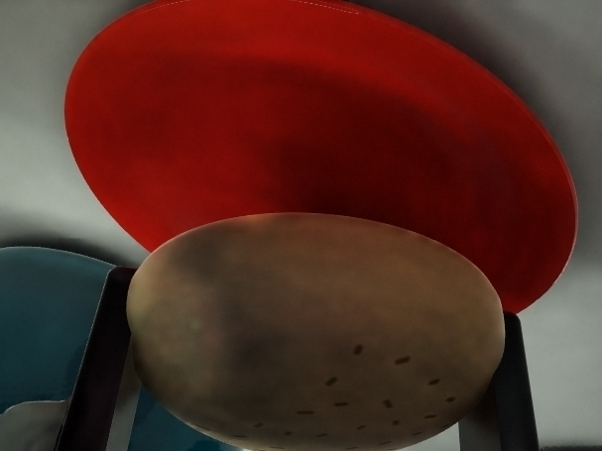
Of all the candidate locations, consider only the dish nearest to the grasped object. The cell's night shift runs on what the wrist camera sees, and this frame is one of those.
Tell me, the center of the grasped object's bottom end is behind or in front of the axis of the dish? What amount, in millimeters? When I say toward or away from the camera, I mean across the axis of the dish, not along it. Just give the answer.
5.9 mm behind
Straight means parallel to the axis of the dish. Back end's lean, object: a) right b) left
a
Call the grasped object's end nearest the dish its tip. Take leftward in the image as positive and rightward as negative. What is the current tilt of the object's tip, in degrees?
12°
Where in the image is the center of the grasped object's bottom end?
(314, 308)
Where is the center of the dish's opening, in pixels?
(299, 203)
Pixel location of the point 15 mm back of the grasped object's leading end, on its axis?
(310, 383)
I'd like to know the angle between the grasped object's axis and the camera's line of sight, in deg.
62
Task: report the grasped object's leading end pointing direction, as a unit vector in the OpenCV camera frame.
[0.07, -0.83, 0.55]
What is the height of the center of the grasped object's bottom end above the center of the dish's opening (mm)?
17.6
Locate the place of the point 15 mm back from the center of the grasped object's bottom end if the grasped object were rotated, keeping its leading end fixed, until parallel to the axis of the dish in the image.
(293, 380)
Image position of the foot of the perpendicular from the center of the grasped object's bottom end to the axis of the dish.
(273, 278)
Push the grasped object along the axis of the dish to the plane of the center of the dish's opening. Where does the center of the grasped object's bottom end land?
(337, 233)
